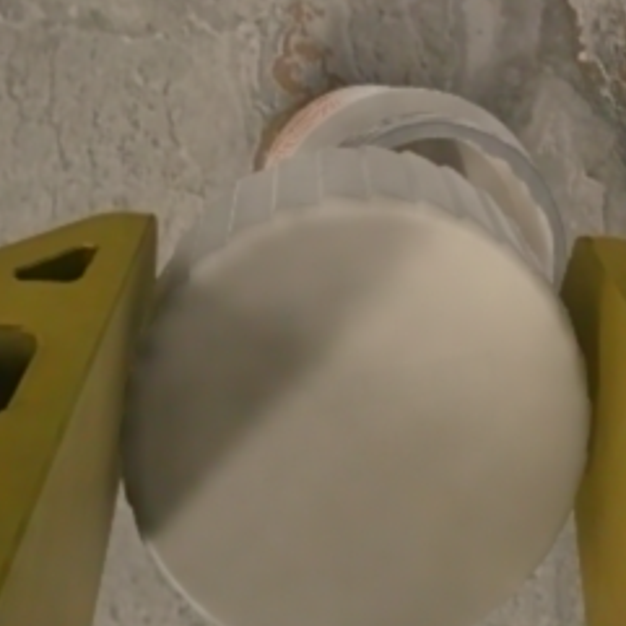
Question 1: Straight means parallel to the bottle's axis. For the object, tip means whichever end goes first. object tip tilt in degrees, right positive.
3

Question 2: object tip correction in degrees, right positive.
-3

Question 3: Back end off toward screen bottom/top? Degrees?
Toward screen bottom, 11°

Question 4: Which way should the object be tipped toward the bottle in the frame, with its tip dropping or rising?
dropping

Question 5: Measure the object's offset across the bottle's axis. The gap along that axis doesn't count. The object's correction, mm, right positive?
14.6 mm

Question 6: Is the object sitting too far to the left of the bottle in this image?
Yes

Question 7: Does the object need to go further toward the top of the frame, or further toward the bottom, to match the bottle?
Further toward the top

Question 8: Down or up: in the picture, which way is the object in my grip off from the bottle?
down

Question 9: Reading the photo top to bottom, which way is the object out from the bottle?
Toward the bottom
